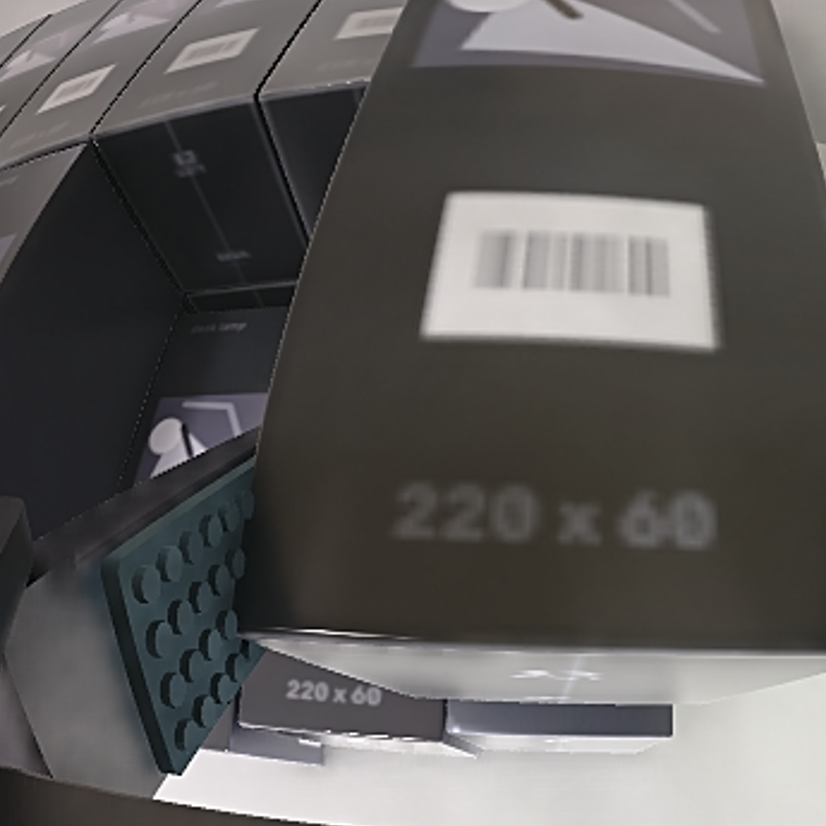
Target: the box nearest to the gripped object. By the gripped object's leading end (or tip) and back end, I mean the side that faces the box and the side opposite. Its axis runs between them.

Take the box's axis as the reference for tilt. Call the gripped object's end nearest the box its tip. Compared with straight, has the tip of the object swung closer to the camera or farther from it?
farther

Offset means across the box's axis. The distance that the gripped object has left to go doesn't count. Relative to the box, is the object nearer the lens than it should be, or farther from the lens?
Farther

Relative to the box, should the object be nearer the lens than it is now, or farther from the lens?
Nearer

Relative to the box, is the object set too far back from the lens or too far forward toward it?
Too far back from the lens, 4.6 mm.
